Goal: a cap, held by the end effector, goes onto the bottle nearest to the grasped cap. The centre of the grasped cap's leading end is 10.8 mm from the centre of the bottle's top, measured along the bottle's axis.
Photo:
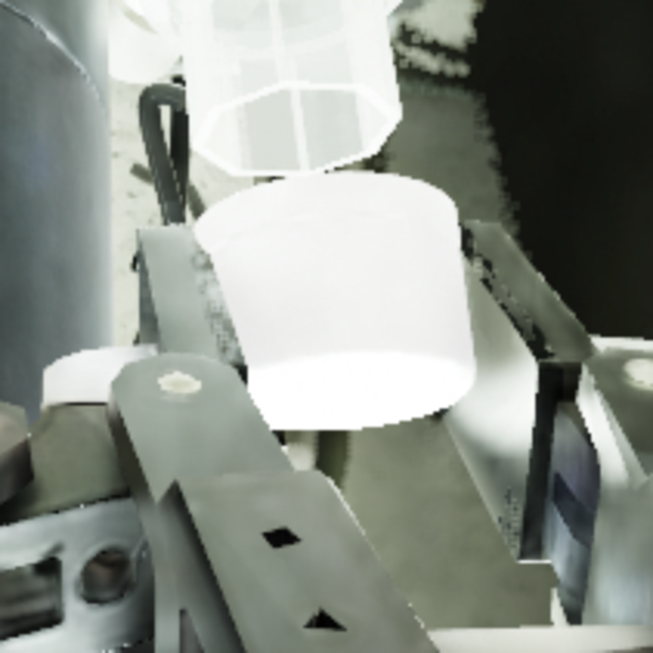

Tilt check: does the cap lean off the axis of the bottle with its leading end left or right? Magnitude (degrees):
right, 2°

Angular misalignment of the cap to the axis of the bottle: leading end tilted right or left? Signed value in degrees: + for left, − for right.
-2

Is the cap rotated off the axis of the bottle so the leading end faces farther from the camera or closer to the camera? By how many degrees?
closer, 1°

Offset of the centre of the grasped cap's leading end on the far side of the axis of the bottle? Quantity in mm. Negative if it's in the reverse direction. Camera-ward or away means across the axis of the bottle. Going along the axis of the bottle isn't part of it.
2.7

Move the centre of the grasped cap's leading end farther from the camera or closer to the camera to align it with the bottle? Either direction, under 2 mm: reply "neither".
closer

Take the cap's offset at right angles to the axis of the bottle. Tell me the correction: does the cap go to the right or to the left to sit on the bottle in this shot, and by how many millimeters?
To the left, 1.7 millimeters
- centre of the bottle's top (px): [295, 132]
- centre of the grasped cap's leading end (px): [322, 226]
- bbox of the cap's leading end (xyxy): [192, 171, 455, 273]
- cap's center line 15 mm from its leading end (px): [336, 354]
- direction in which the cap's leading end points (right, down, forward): [-0.02, -0.90, 0.43]
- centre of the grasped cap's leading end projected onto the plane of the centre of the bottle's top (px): [311, 141]
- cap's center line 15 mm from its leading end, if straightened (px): [340, 353]
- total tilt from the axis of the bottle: 2°
